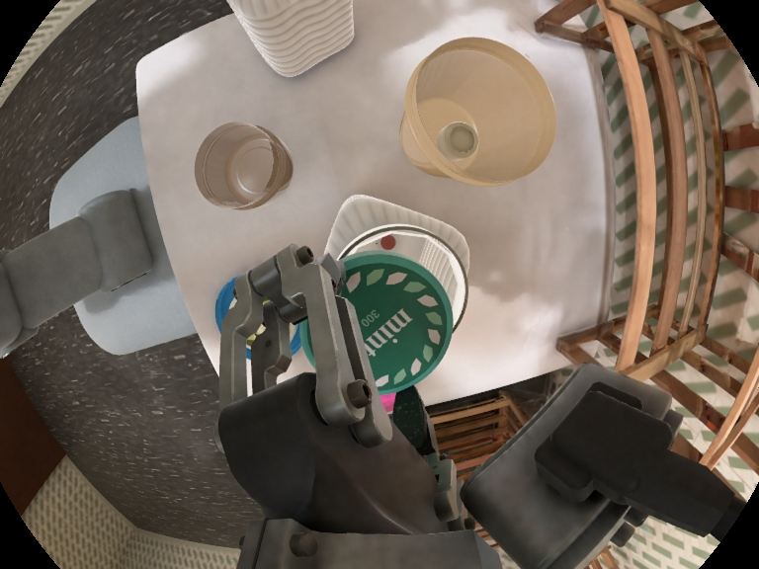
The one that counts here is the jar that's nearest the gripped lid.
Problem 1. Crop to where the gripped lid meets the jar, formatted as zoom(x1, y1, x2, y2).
zoom(220, 160, 580, 520)
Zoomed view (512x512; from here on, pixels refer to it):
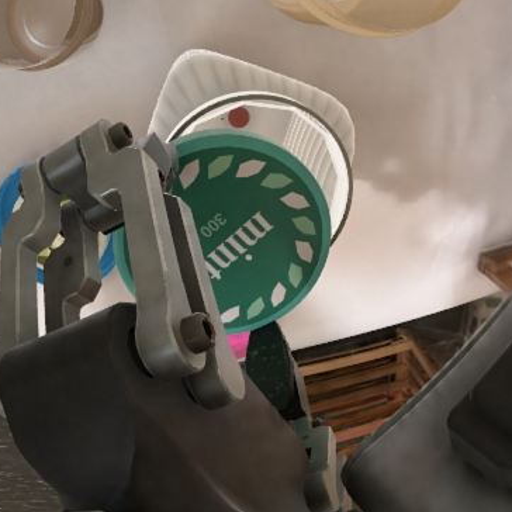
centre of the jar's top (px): (255, 198)
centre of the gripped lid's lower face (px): (221, 233)
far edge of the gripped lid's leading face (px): (247, 316)
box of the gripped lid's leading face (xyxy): [115, 128, 323, 320]
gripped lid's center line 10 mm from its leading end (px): (224, 243)
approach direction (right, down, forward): [-0.08, -0.30, 0.95]
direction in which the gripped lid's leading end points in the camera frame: [-0.10, -0.27, 0.96]
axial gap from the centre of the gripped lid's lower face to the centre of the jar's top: 0.33 cm
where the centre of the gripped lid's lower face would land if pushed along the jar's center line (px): (221, 230)
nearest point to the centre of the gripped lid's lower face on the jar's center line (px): (257, 201)
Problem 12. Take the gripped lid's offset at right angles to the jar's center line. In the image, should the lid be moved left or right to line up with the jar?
Right
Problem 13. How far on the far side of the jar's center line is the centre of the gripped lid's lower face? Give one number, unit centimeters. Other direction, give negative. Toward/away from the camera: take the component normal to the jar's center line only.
+0.98
